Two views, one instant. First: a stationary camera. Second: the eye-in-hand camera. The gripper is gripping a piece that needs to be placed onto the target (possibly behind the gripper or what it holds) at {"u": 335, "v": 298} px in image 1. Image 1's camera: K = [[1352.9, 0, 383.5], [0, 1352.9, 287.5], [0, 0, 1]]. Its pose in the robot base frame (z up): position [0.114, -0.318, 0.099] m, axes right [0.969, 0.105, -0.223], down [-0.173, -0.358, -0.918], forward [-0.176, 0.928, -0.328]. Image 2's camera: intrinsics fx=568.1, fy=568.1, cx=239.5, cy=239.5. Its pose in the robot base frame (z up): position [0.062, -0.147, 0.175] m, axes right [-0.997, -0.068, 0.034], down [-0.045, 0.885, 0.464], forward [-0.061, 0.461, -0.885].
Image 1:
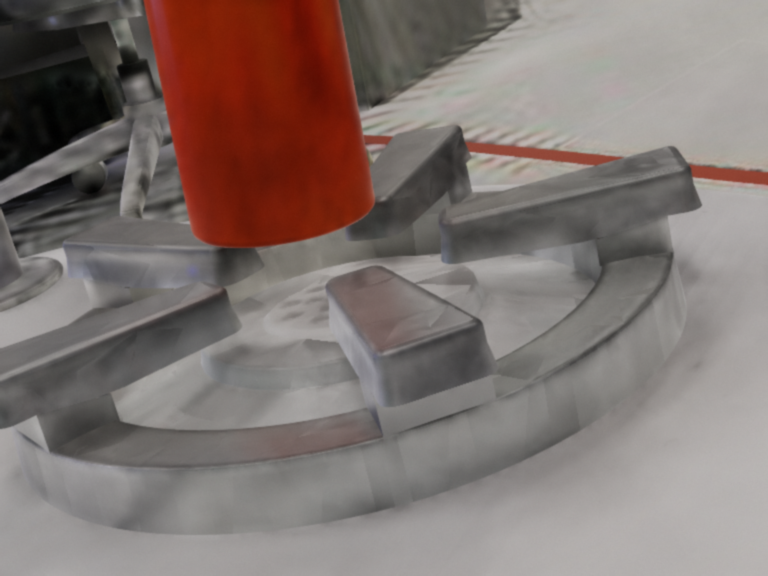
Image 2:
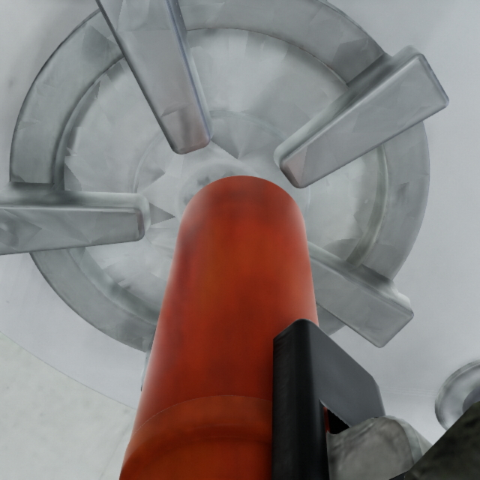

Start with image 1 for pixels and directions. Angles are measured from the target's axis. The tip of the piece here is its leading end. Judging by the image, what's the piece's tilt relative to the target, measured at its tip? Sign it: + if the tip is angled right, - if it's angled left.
-4°
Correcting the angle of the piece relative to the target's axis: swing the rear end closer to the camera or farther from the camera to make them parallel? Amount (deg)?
0 degrees
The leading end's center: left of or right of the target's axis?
left
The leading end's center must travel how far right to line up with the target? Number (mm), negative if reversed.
5.7
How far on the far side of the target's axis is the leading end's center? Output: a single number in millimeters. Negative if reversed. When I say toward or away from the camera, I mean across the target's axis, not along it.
1.4
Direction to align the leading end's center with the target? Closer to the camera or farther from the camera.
closer
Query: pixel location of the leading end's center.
(284, 219)
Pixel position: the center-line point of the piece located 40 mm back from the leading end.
(247, 12)
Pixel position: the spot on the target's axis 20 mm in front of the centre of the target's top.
(310, 203)
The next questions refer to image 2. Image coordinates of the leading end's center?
(242, 231)
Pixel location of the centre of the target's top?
(222, 205)
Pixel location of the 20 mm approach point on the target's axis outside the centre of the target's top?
(222, 234)
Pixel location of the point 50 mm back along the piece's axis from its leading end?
(233, 342)
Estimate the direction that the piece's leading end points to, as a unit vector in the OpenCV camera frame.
[0.04, -0.48, 0.88]
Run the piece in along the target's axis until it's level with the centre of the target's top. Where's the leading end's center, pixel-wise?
(240, 206)
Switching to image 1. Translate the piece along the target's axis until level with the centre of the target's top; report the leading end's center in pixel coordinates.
(306, 303)
